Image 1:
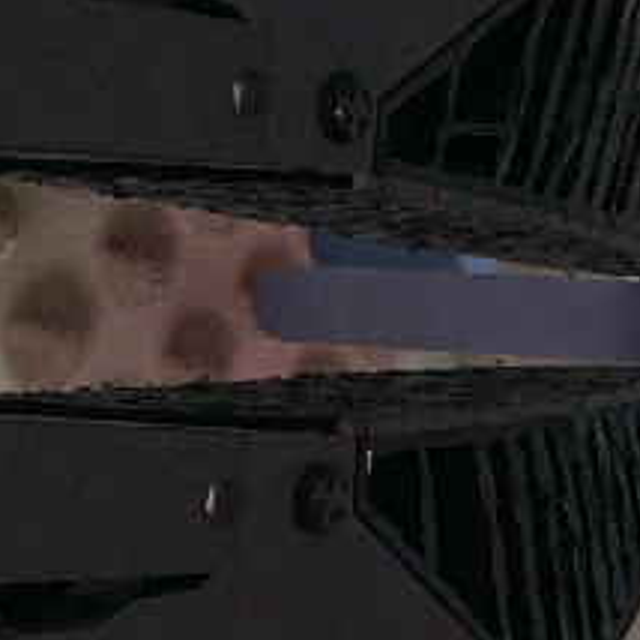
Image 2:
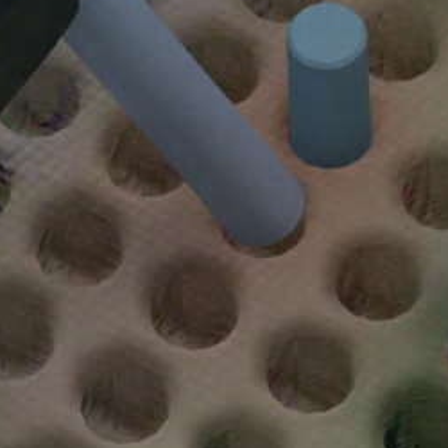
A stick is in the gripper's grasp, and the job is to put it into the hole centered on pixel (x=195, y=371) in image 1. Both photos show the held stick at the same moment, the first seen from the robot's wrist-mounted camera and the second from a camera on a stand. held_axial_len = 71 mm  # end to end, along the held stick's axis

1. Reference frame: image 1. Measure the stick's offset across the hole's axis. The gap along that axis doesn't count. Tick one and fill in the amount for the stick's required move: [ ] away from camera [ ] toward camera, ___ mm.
Toward camera, 9.6 mm
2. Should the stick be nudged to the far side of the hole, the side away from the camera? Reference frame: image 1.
No
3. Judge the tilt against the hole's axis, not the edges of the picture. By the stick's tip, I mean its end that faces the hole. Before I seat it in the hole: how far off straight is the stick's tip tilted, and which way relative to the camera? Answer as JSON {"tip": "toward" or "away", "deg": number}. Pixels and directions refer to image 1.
{"tip": "away", "deg": 20}
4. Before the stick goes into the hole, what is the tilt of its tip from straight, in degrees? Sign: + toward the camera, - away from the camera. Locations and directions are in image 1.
-20°
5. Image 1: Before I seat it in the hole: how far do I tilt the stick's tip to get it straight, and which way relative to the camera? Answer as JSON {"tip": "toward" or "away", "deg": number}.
{"tip": "toward", "deg": 20}
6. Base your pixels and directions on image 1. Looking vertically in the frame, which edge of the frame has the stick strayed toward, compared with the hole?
The top edge
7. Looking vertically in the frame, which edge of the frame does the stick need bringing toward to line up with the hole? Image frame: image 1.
The bottom edge
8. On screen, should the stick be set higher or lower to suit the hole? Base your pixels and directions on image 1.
lower
